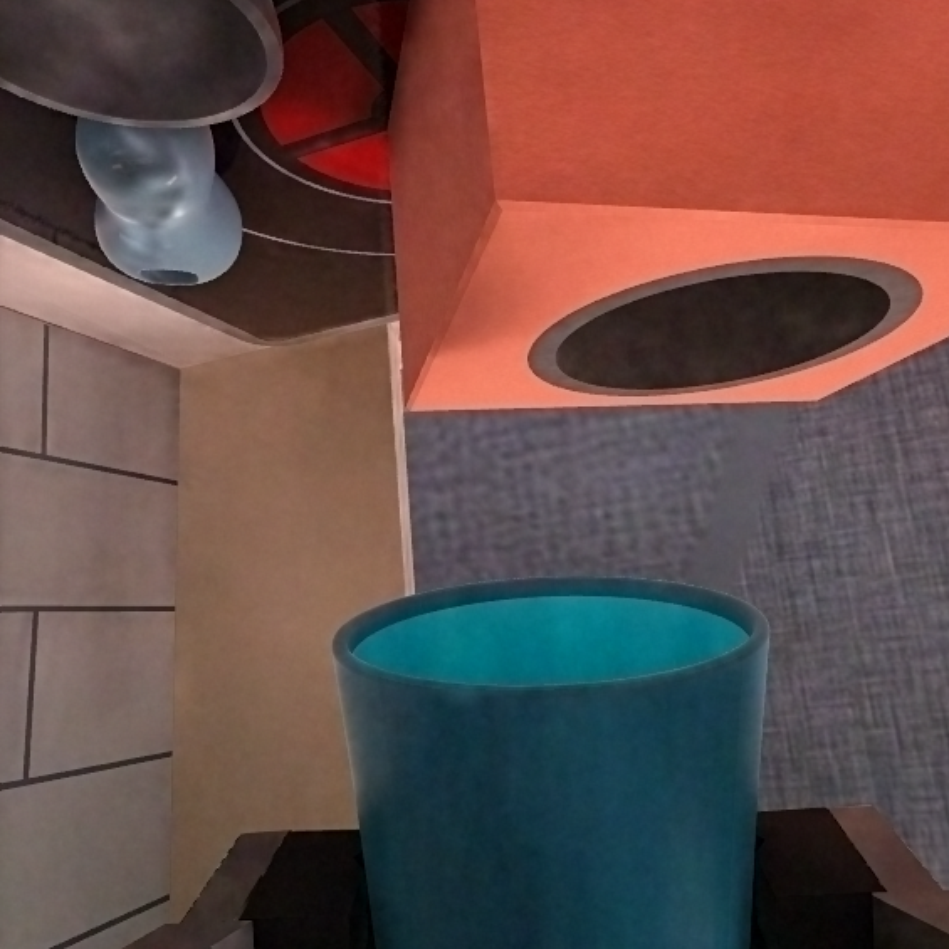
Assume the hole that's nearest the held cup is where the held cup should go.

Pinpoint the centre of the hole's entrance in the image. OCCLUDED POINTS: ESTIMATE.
[716, 341]
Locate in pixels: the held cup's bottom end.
[549, 617]
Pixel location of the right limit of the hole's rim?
[884, 316]
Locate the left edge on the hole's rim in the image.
[556, 364]
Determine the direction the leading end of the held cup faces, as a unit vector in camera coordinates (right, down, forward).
[-0.04, -1.00, 0.00]
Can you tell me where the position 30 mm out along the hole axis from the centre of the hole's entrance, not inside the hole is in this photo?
[754, 566]
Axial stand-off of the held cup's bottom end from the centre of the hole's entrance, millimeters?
34 mm
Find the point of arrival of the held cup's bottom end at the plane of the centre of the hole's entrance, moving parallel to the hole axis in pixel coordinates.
[517, 304]
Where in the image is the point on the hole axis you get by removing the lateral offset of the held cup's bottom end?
[759, 596]
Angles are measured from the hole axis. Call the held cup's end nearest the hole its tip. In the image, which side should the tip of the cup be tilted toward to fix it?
Left
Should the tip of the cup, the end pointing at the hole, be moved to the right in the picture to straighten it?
No
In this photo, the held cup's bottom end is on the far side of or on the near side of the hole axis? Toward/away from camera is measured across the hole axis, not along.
Near side
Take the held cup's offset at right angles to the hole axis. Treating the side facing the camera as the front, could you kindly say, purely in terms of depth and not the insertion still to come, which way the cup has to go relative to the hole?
Toward the back
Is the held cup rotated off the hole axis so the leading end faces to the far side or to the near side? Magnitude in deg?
Near side, 14 deg
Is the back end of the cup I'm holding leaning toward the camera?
No.
